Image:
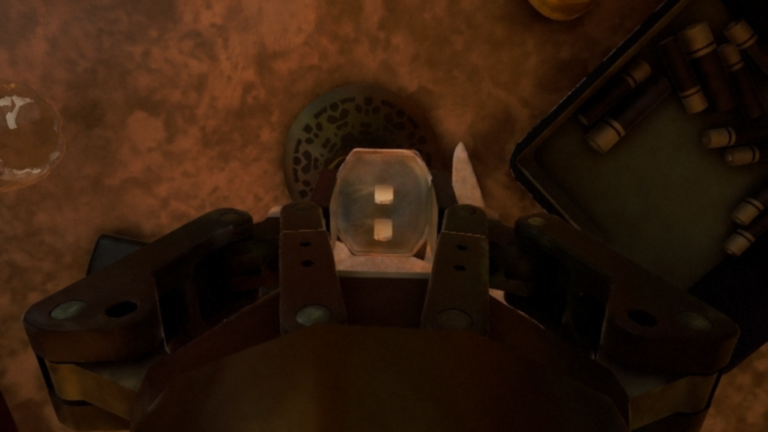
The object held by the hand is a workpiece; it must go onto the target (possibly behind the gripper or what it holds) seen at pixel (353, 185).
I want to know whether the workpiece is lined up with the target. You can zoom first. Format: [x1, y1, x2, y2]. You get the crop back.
[310, 100, 520, 310]
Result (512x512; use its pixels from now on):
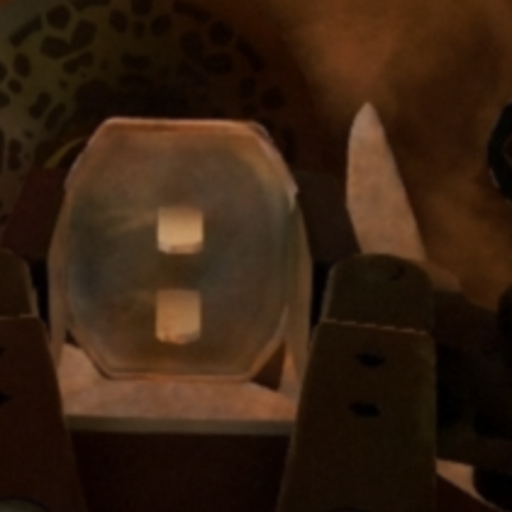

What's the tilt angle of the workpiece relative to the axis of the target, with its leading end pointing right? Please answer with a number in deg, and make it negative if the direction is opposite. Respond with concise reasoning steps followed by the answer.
Leading end at (179, 251)
10 mm back along its center line: (179, 272)
If it were straight, that would be at (179, 263)
The difference has a component of 0.0 px left
At about 7.13 px/mm, that's 0.0 / 7.13 = 0.0 mm
Its back end leans asin(0.0 / 10) = 0° that way
=> 0

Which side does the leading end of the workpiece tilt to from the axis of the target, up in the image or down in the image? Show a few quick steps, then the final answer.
Leading end at (179, 251)
10 mm back along its center line: (179, 272)
If it were straight, that would be at (179, 263)
The difference has a component of 9.6 px down in the image
At about 7.01 px/mm, that's 9.6 / 7.01 = 1.4 mm
Its back end leans asin(1.4 / 10) = 8° that way, so its leading end points up in the image
=> Up

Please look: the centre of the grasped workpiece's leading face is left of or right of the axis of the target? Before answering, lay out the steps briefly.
Leading end at (179, 251), target at (105, 208)
Gap along the axis ≈ 30.1 mm
Pushed straight on, it lands at (180, 221)
Its miss has a component of 74.5 px right
Scale that way ≈ 5.77 px/mm
Offset = 74.5 / 5.77 = 12.9 mm
=> Right

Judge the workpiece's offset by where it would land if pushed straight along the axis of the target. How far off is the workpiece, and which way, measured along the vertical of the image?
2.3 mm toward the bottom

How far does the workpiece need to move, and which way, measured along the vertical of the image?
2.3 mm toward the top
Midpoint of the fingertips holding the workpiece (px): (179, 229)
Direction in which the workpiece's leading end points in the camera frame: [0.00, -0.33, 0.95]
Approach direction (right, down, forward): [0.00, -0.20, 0.98]
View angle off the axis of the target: 9°
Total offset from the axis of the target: 13.1 mm
